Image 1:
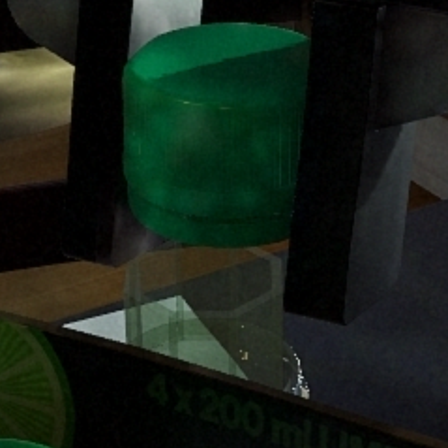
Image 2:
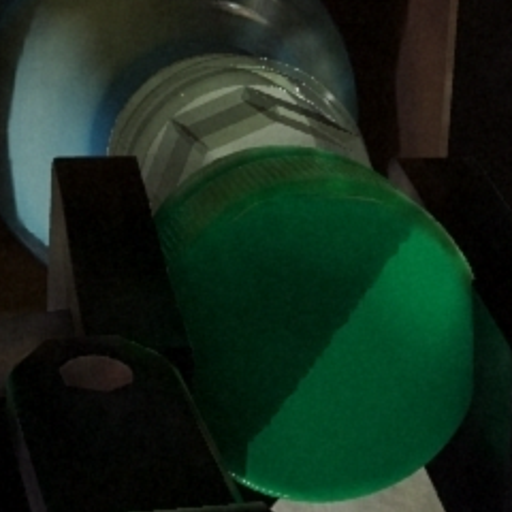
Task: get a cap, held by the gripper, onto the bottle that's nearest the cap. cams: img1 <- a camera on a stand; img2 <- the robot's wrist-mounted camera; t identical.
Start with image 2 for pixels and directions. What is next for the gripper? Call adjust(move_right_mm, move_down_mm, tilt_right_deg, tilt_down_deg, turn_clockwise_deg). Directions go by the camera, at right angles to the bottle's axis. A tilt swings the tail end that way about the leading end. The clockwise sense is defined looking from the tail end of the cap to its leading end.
adjust(1.9, -4.2, 1, 1, 0)
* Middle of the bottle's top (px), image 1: (203, 275)
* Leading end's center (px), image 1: (230, 197)
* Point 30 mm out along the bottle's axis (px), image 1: (197, 50)
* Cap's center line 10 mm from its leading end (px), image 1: (229, 123)
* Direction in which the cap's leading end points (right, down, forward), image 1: [0.04, 0.91, 0.42]
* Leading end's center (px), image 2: (277, 290)
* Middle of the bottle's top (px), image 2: (277, 221)
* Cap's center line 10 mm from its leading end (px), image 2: (301, 318)
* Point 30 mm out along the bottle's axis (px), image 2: (361, 299)
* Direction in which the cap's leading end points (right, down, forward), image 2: [-0.02, -0.05, 1.00]
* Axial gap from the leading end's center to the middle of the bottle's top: 9.2 mm
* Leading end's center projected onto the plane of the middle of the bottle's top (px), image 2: (256, 267)
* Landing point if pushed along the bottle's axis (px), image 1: (231, 263)
